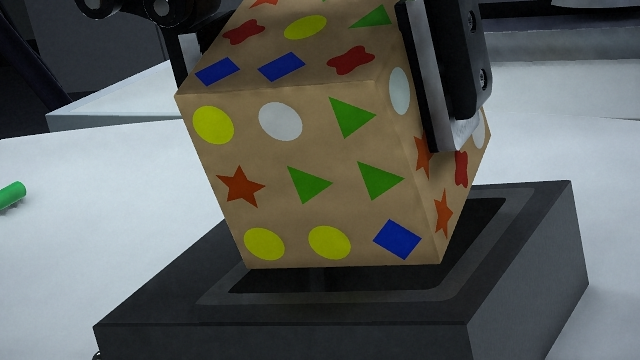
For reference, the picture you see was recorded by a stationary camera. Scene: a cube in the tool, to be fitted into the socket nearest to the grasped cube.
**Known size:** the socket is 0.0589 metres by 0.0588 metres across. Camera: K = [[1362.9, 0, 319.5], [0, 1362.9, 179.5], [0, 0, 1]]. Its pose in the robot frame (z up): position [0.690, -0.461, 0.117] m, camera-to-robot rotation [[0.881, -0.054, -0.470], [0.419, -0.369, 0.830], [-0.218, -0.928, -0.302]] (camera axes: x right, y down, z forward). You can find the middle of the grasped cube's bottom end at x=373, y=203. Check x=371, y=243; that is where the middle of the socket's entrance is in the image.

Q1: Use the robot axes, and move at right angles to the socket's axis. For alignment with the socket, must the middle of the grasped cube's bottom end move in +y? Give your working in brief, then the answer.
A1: Move right ≈ -2.8 mm, along [0.89, 0.46, 0.00]
Move away from the camera ≈ -0.7 mm, along [-0.46, 0.89, 0.00]
y: -2.8 × 0.46 + -0.7 × 0.89 = -1.9 mm
So: No

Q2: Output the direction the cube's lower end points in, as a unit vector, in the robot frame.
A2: [-0.01, 0.28, -0.96]

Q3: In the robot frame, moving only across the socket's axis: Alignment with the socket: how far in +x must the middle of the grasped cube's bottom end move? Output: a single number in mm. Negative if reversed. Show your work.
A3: Move right ≈ -2.8 mm, along [0.89, 0.46, 0.00]
Move away from the camera ≈ -0.7 mm, along [-0.46, 0.89, 0.00]
x: -2.8 × 0.89 + -0.7 × -0.46 = -2.2 mm
So: -2.2

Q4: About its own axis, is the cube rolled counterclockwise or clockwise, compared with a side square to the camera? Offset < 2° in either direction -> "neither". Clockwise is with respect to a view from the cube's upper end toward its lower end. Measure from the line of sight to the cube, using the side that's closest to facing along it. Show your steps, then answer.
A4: Across its lower end, its midline runs from x=283, y=208 to x=469, y=197
Square to the camera, that would run from x=278, y=239 to x=469, y=166
So it's rolled about 30° clockwise
So: Clockwise

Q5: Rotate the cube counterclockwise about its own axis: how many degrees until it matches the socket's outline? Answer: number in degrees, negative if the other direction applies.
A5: -1

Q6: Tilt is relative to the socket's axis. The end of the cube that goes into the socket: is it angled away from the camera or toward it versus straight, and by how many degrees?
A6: Away from the camera, 15°

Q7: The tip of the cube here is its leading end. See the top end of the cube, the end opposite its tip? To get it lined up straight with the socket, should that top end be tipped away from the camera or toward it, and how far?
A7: Away from the camera, 15 degrees.

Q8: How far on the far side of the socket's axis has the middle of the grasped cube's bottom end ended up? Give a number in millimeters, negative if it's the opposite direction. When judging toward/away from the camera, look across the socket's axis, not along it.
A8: +0.7

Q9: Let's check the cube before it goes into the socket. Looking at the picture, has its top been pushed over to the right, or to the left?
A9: Left

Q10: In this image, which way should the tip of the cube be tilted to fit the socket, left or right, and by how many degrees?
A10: Left, 7 degrees

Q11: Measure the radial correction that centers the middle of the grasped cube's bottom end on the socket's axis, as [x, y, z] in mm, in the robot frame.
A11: [-2.2, -1.9, 0.0]

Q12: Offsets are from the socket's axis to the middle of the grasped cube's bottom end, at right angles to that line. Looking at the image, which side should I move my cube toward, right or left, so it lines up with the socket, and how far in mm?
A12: Left, 2.8 mm

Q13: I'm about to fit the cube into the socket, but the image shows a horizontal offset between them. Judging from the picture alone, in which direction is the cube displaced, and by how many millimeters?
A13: Right, 2.8 mm.

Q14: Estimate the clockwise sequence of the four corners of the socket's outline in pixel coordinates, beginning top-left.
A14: x=224, y=293, x=320, y=206, x=510, y=196, x=434, y=290

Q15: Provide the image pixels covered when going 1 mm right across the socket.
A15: 3.8

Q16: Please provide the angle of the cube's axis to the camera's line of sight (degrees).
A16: 56°

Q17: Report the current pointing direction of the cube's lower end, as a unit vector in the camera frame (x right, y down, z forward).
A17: [0.32, 0.79, 0.53]

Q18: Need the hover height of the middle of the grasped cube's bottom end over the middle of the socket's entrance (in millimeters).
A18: 10.7 mm

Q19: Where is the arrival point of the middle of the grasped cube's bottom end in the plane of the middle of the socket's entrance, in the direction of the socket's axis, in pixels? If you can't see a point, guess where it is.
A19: x=381, y=240

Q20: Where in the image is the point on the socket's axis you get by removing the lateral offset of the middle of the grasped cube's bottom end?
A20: x=363, y=206
